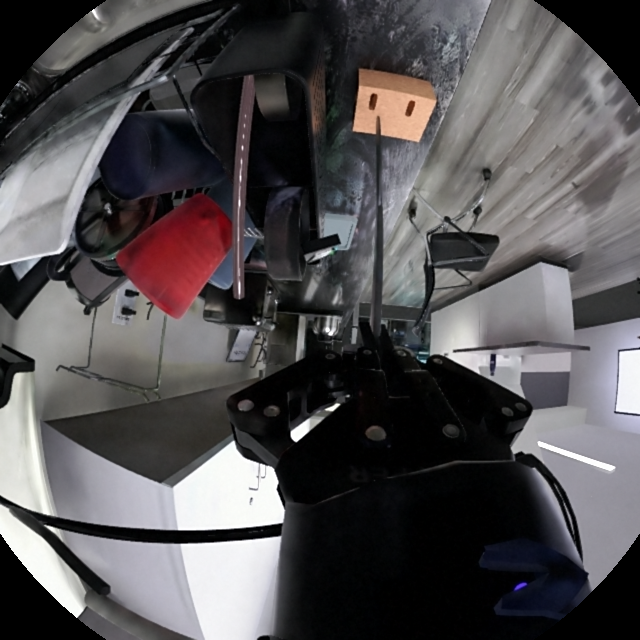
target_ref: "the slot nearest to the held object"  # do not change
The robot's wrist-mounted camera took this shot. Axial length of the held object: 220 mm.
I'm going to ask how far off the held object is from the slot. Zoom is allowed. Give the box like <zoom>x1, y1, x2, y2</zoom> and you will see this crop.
<zoom>320, 70, 420, 170</zoom>
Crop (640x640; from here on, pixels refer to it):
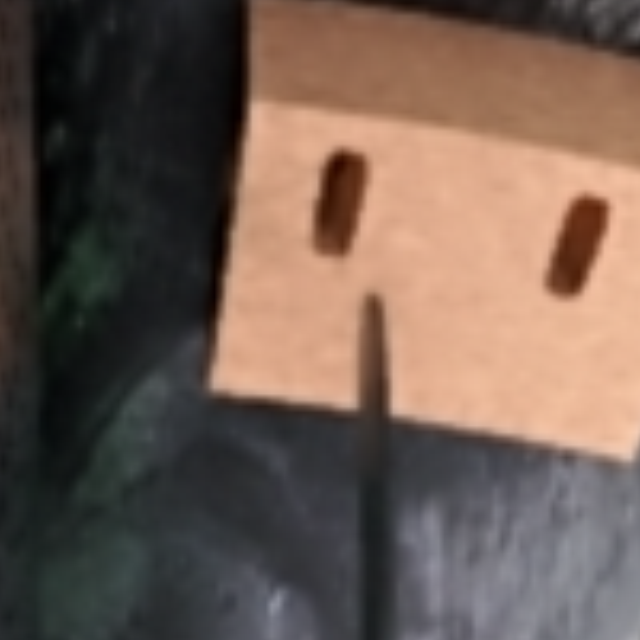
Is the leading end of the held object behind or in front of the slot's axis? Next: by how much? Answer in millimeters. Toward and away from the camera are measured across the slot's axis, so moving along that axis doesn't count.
1 mm in front
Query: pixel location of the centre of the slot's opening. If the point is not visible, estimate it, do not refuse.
(339, 205)
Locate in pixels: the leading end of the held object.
(368, 306)
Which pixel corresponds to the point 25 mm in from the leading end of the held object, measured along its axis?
(373, 416)
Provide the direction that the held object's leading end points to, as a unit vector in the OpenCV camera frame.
[0.09, -0.99, 0.13]
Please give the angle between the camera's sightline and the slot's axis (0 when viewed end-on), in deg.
34
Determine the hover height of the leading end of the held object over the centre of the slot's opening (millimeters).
29
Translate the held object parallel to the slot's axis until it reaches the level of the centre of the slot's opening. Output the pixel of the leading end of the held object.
(361, 198)
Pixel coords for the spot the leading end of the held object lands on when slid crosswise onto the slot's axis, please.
(344, 313)
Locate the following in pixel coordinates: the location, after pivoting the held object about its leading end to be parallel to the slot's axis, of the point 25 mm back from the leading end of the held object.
(374, 415)
